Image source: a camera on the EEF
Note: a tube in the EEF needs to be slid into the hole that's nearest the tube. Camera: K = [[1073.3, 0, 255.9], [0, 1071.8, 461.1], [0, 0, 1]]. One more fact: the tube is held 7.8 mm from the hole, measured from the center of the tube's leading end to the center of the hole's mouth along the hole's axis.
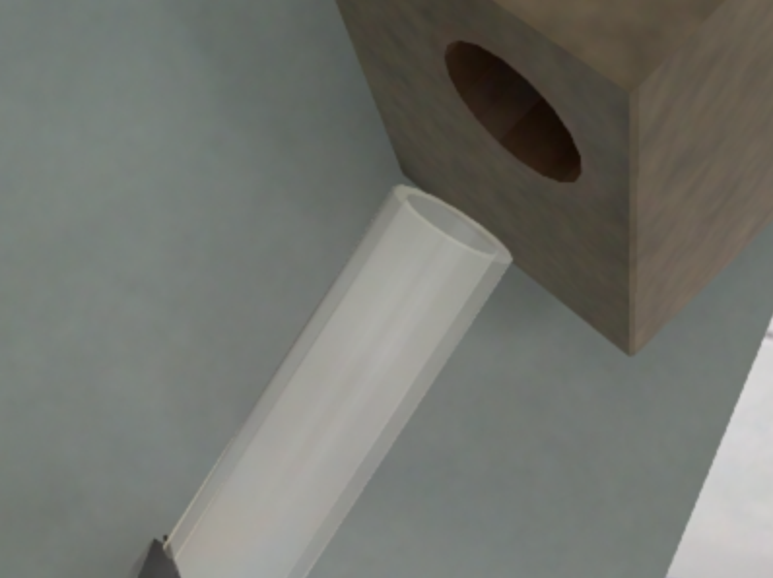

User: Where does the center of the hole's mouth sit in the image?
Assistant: (511, 114)

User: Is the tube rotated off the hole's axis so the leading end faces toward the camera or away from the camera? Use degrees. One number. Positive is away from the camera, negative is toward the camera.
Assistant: -1

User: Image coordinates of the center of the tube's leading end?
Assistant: (452, 224)

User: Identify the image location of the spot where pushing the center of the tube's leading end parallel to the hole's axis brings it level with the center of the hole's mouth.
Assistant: (512, 164)

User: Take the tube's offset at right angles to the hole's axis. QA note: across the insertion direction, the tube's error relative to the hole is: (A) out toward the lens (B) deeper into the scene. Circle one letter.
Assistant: B

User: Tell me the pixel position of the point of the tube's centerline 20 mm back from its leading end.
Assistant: (334, 406)

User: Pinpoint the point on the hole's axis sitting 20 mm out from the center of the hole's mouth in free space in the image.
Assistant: (341, 284)

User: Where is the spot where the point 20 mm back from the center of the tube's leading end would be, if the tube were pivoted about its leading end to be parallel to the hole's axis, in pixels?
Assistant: (299, 378)

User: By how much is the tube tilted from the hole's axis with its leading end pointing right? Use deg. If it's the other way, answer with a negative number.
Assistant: -12

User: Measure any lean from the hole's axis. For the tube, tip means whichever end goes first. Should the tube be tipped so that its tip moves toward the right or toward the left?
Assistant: Its tip should move toward the right.

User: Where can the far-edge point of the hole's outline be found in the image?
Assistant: (491, 136)
